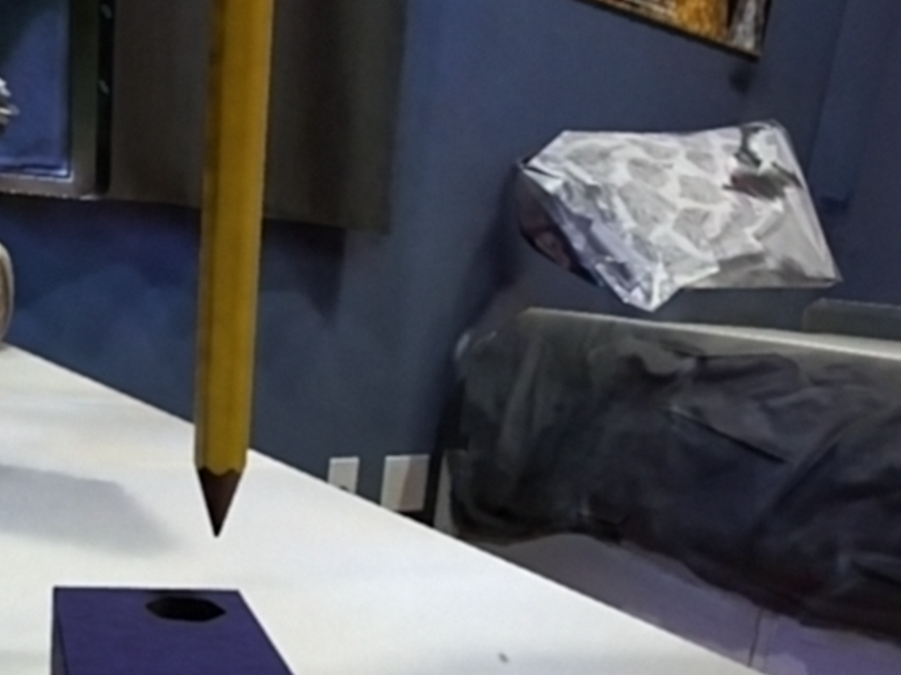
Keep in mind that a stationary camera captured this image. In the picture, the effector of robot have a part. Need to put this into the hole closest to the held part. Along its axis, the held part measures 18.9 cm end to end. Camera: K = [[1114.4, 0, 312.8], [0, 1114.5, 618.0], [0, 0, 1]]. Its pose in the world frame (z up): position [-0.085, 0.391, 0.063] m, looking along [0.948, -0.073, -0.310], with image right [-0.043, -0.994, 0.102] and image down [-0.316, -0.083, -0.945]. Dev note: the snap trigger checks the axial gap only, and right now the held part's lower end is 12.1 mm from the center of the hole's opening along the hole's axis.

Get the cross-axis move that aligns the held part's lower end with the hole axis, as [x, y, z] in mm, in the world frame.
[0.2, 4.0, 0.0]
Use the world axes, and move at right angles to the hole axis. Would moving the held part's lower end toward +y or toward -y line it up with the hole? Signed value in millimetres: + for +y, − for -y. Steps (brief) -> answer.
Move to the right ≈ -4.0 mm, along [0.03, -1.00, 0.00]
Move away from the viewer ≈ 0.3 mm, along [1.00, 0.03, 0.00]
y: -4.0 × -1.0 + 0.3 × 0.03 = 4.0 mm
Final answer: 4.0
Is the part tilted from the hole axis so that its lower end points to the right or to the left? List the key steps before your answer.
Lower end at [216, 537]
50 mm back along its center line: [233, 194]
If it were straight, that would be at [242, 195]
The difference has a component of 9.9 px to the left
At about 7.14 px/mm, that's 9.9 / 7.14 = 1.4 mm
Its top leans asin(1.4 / 50) = 2° that way, so its lower end points to the right
Final answer: Right
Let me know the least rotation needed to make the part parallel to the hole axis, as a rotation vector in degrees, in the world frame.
[2, 2, 0]
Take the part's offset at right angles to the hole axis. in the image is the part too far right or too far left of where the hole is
too far right
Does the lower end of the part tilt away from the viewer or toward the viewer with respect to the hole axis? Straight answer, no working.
Away
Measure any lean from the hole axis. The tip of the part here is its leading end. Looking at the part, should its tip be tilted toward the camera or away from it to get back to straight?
toward
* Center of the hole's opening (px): [185, 608]
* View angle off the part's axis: 74°
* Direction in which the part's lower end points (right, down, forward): [-0.08, 0.94, 0.34]
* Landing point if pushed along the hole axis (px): [210, 611]
